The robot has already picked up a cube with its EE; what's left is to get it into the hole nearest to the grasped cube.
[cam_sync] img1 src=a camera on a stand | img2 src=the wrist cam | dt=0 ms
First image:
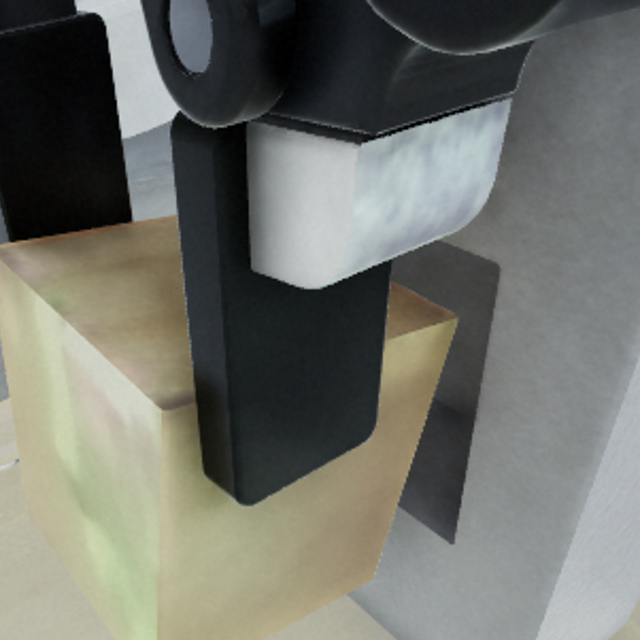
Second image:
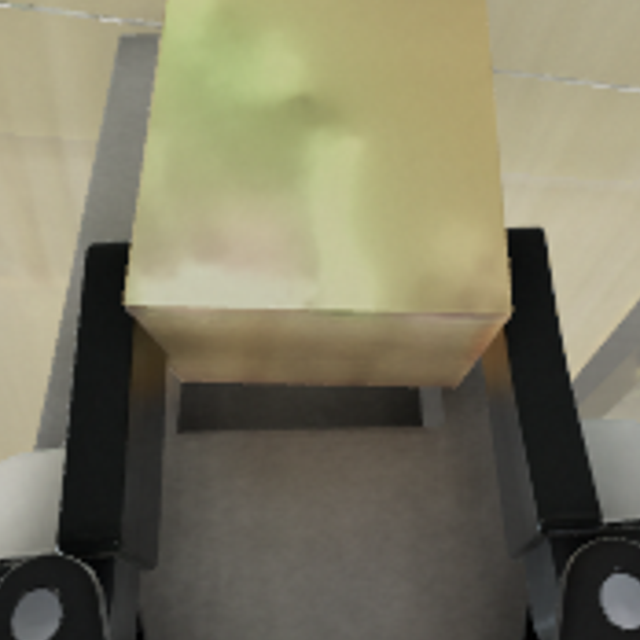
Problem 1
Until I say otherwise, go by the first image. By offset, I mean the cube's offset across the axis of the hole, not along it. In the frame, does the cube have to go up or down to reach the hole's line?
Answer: It has to go up in the frame.
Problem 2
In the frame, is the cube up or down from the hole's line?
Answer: It's down from the line in the frame.
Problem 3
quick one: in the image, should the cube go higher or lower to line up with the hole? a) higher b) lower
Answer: a
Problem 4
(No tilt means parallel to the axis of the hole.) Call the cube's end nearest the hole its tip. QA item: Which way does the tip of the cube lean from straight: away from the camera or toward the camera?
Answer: The tip leans 10° away from the camera.
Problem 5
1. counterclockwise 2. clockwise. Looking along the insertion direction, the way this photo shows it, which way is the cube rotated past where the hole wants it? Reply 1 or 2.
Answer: 2
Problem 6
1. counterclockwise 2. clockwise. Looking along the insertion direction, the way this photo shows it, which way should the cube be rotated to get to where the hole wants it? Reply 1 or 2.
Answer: 1
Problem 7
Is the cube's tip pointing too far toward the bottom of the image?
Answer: Yes
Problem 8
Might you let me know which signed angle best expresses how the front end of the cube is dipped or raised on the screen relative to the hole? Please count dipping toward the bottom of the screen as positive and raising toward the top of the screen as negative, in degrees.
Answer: +9°
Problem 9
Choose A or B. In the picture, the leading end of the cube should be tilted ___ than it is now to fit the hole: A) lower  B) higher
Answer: B
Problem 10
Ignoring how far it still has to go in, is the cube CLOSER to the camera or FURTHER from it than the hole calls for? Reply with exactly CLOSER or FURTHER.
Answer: FURTHER
